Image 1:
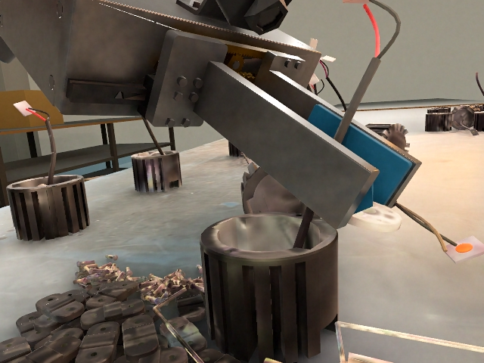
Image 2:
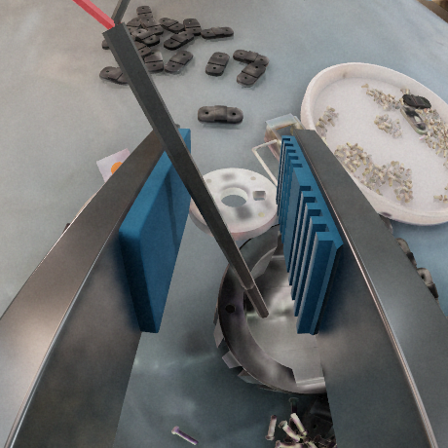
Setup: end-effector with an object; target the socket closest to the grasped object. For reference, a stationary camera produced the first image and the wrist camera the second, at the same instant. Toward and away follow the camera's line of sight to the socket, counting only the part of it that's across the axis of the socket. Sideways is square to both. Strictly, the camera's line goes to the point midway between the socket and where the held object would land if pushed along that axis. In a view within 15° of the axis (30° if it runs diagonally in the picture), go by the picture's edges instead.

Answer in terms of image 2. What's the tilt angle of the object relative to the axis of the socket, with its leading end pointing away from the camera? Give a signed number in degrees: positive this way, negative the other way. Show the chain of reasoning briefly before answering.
Leading end at (233, 204)
10 mm back along its center line: (234, 177)
If it were straight, that would be at (237, 184)
The difference has a component of 5.6 px away from the camera
At about 3.3 px/mm, that's 5.6 / 3.3 = 1.7 mm
Its rear end leans asin(1.7 / 10) = 10° that way, so its leading end points towards the camera
=> -10
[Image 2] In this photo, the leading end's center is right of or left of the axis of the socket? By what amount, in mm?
Left, 32.2 mm
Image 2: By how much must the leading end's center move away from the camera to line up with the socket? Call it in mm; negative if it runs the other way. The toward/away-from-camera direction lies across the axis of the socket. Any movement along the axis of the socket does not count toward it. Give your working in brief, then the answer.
Image 2: leading end at (233, 204), socket at (313, 302)
Image 1: leading end at (363, 215), socket at (267, 231)
Let g be the gap along the axis, d the offset away from image 2's camera, and s the offset to the right in image 2
s ≈ -32.2 mm
In image 2 it looks -1.6 mm out along the axis: 0.39 g + 0.82 d + 0.43 s = -1.6
In image 1 it looks 4.1 mm out along the axis: 0.94 g - 0.32 d - 0.12 s = 4.1
Solving: g = 4.6 mm, d = 12.8 mm
=> -12.8
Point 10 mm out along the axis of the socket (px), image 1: (266, 205)
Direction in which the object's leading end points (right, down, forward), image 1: [-0.17, 0.94, 0.31]
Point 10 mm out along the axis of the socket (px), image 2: (326, 292)
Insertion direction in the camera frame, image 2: [-0.13, 0.59, 0.79]
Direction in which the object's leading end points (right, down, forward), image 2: [-0.05, 0.77, 0.63]
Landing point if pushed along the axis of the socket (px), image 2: (232, 212)
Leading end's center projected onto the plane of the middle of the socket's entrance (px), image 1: (363, 227)
